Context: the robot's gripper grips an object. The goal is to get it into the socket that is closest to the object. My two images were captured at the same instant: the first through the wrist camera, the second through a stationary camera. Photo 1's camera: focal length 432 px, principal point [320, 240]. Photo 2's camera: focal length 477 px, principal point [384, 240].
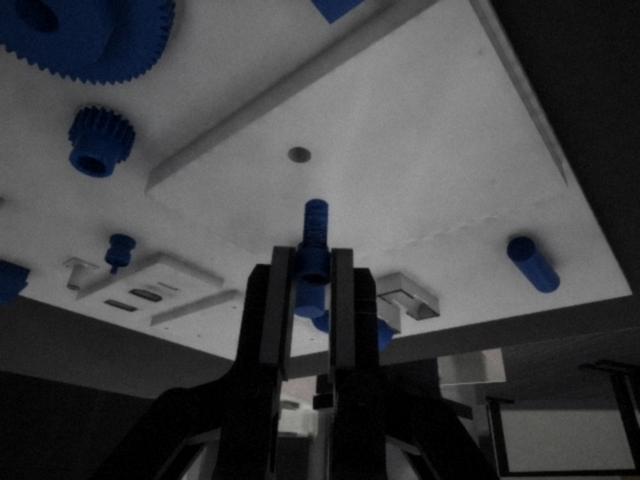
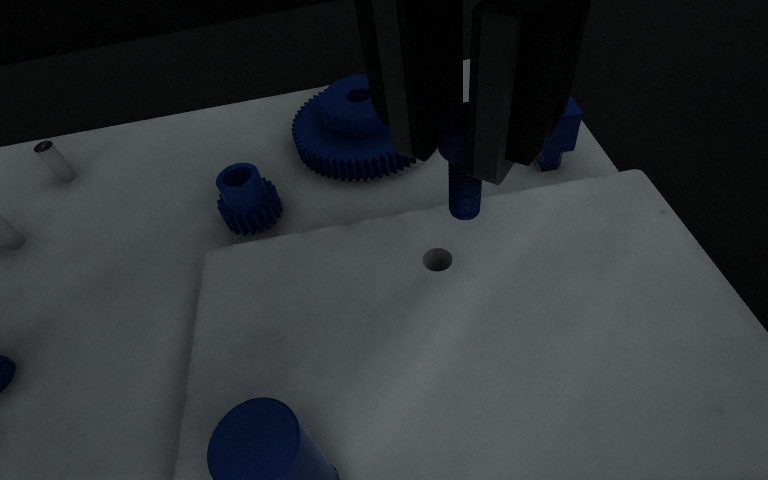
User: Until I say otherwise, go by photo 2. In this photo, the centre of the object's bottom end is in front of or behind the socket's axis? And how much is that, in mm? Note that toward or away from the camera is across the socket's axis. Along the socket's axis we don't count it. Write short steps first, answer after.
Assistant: Photo 2: leading end at [464, 209], socket at [437, 259]
Photo 1: leading end at [316, 204], socket at [299, 155]
Let g be the gap along the axis, d the offset away from photo 2's camera, and s the offset to the right in photo 2
s ≈ 7.9 mm
In photo 2 it looks 12.9 mm out along the axis: 0.62 g + 0.79 d - 0.03 s = 12.9
In photo 1 it looks 16.4 mm out along the axis: 0.75 g - 0.55 d - 0.36 s = 16.4
Solving: g = 24.0 mm, d = -2.2 mm
Answer: In front, 2.2 mm

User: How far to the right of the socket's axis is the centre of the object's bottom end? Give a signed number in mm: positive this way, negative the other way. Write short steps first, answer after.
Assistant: Leading end at [464, 209], socket at [437, 259]
Gap along the axis ≈ 24.0 mm
Pushed straight in, it lands at [463, 264]
Its miss has a component of 26.2 px to the right
Scale that way ≈ 3.31 px/mm
Offset = 26.2 / 3.31 = 7.9 mm
Answer: 7.9
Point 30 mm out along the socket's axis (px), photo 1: [293, 220]
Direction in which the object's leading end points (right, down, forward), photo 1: [0.05, -0.87, 0.50]
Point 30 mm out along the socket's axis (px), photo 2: [433, 188]
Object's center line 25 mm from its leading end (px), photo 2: [464, 132]
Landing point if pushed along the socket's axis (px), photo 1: [320, 153]
